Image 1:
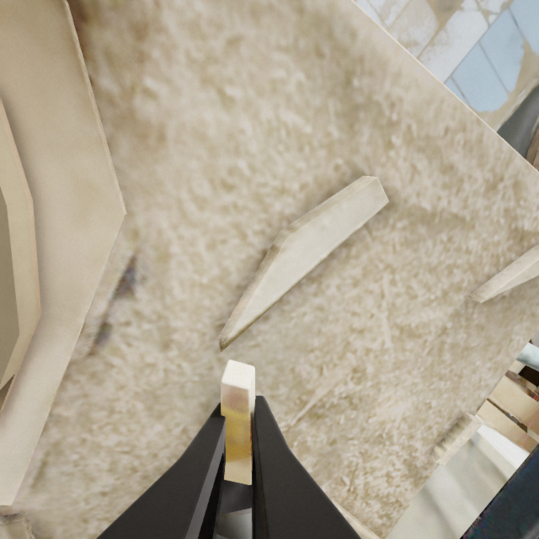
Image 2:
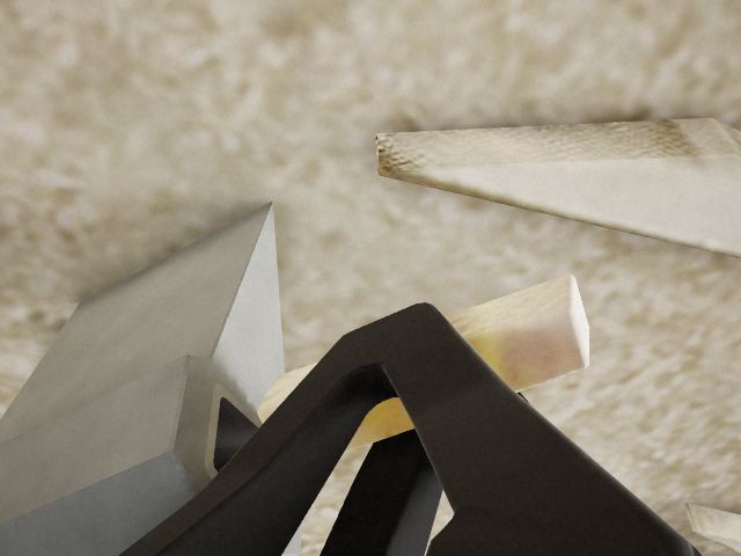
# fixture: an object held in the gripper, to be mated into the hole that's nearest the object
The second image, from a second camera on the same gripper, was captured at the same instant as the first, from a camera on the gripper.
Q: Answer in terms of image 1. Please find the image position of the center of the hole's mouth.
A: [238, 491]

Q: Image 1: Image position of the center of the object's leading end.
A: [239, 469]

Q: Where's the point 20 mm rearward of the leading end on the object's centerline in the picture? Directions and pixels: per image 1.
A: [239, 432]

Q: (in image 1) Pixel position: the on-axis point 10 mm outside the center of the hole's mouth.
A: [238, 470]

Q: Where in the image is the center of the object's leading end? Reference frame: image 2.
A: [281, 424]

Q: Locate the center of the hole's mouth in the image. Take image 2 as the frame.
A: [246, 455]

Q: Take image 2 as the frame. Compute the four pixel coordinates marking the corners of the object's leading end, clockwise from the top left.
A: [273, 375], [310, 434], [289, 474], [249, 412]

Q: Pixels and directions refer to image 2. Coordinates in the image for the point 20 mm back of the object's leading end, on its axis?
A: [398, 383]

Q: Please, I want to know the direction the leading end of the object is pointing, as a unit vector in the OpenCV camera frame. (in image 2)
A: [-0.85, 0.35, 0.40]

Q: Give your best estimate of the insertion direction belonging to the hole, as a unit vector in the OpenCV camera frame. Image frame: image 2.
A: [-0.86, 0.40, 0.32]

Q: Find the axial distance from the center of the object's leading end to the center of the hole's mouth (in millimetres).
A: 5

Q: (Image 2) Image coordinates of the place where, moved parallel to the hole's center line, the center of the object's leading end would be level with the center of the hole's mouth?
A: [252, 436]

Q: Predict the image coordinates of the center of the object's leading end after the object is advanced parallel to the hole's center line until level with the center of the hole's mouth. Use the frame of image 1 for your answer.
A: [239, 480]

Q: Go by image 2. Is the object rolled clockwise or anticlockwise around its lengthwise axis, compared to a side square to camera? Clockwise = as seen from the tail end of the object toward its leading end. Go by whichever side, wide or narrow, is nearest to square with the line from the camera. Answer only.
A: Anticlockwise

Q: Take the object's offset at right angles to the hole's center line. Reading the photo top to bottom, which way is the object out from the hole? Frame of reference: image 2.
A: Toward the top

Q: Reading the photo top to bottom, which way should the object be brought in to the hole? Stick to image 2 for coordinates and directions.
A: Toward the bottom

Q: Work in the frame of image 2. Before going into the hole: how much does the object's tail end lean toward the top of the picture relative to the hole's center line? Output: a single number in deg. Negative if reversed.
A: -3

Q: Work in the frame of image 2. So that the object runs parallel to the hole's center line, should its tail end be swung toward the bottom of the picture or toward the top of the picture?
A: Up

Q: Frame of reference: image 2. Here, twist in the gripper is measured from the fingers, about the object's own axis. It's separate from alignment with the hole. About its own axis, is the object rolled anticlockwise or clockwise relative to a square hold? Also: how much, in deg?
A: 10 degrees clockwise

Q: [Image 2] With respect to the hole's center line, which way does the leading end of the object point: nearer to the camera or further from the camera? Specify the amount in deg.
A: 5 degrees further

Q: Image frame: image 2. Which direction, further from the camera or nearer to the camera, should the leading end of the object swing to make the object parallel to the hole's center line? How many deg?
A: 5 degrees nearer

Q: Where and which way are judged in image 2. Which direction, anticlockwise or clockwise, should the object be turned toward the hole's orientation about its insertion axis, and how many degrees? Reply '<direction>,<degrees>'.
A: anticlockwise,21

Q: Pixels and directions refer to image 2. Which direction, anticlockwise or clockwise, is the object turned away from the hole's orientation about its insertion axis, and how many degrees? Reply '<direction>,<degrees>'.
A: clockwise,21

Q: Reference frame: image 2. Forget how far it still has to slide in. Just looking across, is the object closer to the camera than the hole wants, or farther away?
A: farther away

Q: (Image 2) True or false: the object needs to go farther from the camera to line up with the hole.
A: False

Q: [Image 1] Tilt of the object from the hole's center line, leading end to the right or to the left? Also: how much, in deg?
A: 0 degrees
